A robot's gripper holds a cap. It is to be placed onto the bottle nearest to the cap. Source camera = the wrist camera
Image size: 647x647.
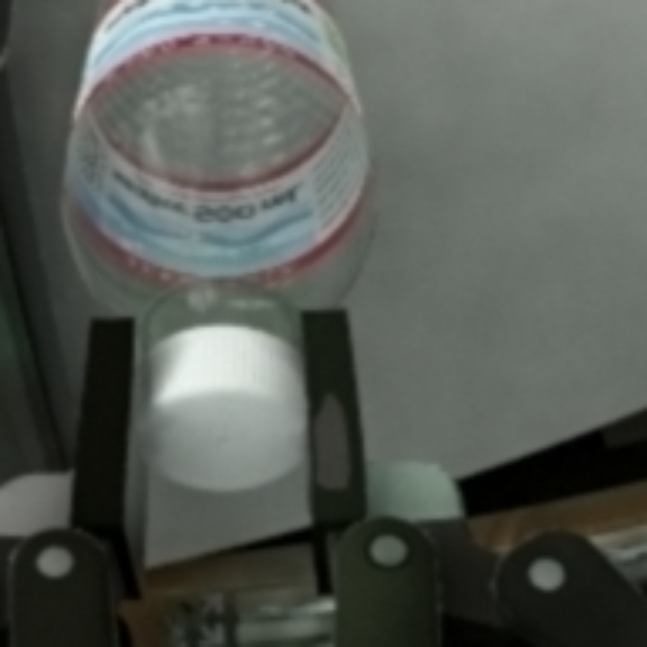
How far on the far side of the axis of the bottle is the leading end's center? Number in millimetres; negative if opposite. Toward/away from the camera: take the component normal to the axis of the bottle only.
-3
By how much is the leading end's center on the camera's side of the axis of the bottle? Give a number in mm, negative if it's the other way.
3
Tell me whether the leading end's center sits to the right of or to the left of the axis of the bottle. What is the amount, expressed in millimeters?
0 mm
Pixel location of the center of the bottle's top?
(221, 341)
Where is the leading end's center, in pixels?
(223, 386)
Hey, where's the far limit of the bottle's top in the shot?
(222, 395)
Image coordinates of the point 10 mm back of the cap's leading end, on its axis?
(223, 437)
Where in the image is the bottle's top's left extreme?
(137, 342)
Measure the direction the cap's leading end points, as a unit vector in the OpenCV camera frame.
[-0.05, -0.54, 0.84]
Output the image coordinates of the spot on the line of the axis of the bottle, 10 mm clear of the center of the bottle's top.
(222, 386)
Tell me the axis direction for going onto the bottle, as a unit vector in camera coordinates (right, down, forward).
[-0.06, -0.54, 0.84]
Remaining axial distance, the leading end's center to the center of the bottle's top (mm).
13 mm
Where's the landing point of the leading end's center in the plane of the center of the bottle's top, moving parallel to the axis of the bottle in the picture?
(221, 327)
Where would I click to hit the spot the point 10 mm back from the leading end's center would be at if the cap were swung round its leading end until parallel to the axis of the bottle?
(224, 437)
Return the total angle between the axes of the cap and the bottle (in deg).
1
